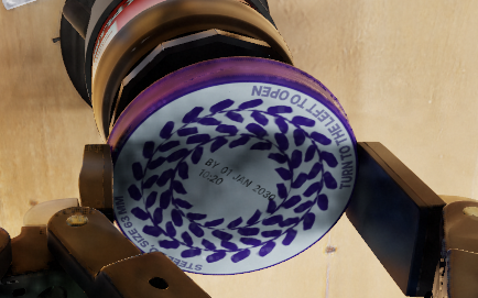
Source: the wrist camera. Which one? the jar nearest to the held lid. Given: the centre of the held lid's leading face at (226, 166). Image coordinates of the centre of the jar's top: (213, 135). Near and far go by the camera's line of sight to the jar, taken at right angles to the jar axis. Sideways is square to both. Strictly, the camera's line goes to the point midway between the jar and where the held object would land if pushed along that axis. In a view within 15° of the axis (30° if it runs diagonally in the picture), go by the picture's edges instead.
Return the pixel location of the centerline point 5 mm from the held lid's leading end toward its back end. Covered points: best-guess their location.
(229, 177)

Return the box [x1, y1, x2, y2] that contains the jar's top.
[110, 35, 315, 225]

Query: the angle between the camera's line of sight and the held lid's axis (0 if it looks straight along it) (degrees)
39°

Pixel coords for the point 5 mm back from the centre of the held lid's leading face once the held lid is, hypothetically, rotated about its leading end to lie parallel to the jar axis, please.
(229, 173)

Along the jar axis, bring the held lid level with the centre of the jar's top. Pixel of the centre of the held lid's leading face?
(215, 142)

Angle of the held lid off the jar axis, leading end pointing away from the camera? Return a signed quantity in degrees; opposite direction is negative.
-12

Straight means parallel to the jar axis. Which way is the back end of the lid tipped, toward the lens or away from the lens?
Away from the lens

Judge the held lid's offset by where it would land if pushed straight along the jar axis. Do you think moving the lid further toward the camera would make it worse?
No

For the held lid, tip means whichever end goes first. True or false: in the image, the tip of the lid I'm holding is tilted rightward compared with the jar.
True

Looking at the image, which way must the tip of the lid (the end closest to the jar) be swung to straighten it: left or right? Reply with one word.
left
